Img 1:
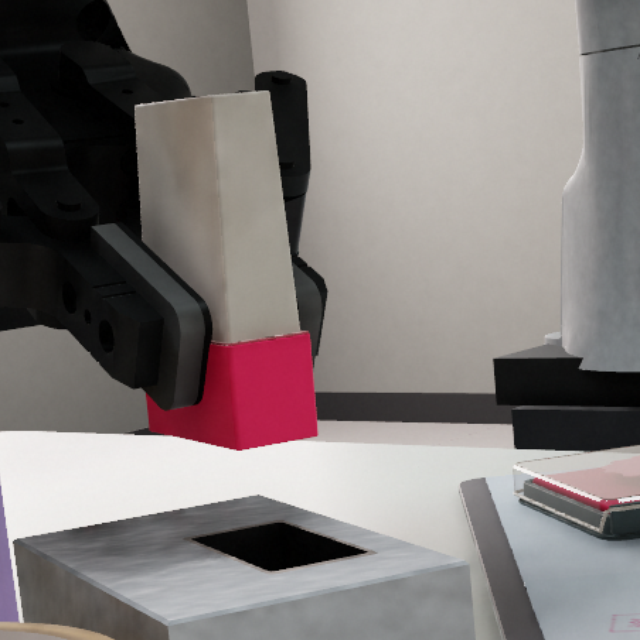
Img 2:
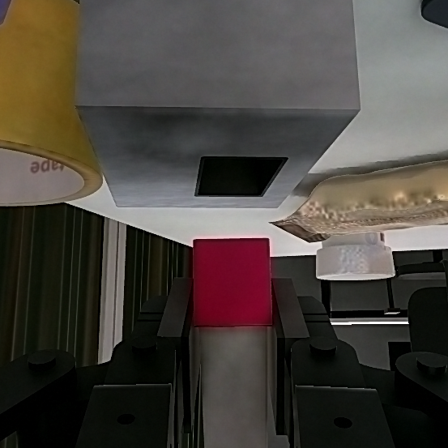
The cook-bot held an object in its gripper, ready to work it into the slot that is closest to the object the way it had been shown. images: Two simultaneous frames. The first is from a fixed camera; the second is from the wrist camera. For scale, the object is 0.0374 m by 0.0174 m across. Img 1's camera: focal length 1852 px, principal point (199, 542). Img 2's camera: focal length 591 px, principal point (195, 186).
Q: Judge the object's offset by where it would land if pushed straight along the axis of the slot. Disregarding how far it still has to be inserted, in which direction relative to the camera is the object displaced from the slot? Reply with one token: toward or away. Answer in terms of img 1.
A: away
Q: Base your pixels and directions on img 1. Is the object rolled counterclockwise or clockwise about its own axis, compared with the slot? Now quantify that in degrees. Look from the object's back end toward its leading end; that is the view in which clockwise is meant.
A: Counterclockwise, 5.9°
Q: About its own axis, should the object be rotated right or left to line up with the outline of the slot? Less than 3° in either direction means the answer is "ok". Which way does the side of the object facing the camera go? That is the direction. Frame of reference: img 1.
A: Left
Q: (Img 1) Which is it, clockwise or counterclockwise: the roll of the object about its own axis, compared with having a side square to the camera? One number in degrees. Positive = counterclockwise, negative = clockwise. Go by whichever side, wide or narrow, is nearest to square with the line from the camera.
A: 27.7
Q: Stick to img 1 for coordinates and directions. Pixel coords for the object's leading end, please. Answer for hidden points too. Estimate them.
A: (231, 433)
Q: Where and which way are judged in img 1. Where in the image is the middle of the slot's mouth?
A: (276, 545)
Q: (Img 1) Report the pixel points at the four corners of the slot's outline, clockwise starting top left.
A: (189, 538), (280, 521), (369, 552), (270, 572)
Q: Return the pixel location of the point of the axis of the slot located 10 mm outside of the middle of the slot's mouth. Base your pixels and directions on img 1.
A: (270, 493)
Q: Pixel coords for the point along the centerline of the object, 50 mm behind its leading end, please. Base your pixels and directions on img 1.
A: (206, 169)
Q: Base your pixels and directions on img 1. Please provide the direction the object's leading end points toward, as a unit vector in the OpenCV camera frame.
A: [0.10, 0.97, 0.22]
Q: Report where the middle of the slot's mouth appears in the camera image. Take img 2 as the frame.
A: (235, 179)
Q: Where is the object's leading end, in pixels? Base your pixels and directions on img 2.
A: (231, 248)
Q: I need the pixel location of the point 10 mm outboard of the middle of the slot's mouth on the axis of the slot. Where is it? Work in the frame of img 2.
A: (236, 214)
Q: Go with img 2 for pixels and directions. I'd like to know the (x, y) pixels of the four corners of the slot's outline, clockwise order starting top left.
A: (204, 158), (283, 159), (260, 195), (197, 195)
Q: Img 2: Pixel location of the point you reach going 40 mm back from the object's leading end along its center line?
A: (235, 412)
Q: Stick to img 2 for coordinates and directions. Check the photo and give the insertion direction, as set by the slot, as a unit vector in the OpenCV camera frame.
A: [0.00, -0.97, 0.24]
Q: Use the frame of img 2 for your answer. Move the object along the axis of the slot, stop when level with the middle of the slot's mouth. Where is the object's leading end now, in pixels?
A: (229, 169)
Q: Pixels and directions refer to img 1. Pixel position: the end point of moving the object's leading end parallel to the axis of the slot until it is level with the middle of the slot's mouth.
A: (242, 539)
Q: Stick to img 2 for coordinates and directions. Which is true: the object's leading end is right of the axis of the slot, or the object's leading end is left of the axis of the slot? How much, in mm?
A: Left, 1.6 mm
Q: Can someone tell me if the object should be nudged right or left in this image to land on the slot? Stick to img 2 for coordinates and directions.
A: It should be nudged right.
